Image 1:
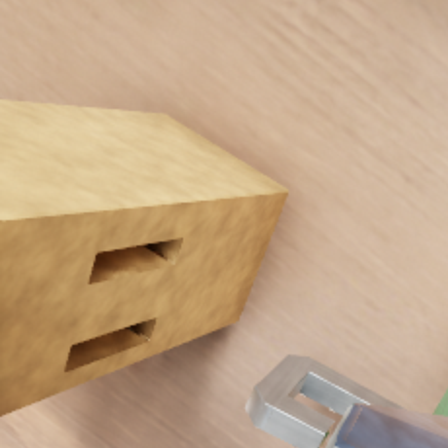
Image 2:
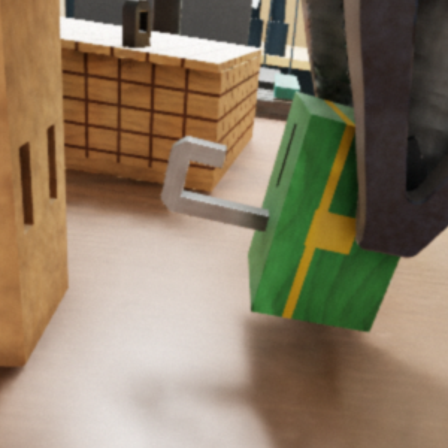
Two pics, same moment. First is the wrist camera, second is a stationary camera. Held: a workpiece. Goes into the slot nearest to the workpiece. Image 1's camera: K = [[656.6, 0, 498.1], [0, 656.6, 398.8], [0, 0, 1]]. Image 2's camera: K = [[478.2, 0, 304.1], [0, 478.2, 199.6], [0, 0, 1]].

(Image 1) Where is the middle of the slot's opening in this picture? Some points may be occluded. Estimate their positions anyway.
(139, 259)
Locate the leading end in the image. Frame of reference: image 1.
(266, 380)
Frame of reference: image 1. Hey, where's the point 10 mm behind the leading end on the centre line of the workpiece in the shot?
(320, 408)
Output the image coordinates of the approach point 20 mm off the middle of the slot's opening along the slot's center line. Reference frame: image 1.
(240, 321)
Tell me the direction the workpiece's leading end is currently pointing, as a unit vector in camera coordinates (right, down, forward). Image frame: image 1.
[-0.86, -0.48, -0.15]
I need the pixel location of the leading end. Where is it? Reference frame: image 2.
(166, 171)
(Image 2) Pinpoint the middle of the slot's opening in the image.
(52, 165)
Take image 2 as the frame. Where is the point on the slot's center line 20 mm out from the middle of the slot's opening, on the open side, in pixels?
(132, 172)
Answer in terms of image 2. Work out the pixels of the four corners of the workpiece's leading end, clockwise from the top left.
(174, 137), (161, 197), (158, 204), (172, 143)
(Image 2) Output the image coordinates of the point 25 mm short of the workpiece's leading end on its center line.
(259, 193)
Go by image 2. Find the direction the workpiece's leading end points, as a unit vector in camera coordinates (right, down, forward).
[-0.95, -0.23, -0.23]
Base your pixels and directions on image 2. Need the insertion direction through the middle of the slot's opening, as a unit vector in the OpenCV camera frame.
[-0.98, -0.08, -0.19]
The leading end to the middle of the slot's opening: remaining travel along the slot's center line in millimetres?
29.3 mm
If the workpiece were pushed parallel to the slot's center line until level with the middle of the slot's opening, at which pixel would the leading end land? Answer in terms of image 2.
(44, 160)
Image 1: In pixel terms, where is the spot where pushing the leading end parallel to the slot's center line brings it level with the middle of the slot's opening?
(118, 289)
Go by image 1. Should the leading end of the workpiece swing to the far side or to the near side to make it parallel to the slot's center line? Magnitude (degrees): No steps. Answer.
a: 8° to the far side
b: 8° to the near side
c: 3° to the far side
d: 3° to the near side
a
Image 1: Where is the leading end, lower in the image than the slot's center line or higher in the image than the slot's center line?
Lower
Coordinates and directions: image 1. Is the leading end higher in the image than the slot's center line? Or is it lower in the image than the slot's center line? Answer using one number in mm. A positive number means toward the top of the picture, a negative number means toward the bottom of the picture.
-6.0
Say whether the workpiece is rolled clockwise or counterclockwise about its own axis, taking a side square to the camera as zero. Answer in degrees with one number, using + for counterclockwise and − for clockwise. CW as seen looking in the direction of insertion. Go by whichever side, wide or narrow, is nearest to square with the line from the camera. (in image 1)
32
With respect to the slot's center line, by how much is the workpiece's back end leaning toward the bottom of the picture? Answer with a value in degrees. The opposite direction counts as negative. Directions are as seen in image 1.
-4
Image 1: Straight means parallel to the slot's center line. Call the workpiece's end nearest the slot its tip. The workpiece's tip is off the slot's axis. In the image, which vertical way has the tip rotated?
Down
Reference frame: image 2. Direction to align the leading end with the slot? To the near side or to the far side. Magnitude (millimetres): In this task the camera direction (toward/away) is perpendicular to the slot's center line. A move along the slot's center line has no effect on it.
Far side, 6.0 mm
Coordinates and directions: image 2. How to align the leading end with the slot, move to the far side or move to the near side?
Far side
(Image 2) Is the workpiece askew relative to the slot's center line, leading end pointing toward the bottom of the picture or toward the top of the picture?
Up
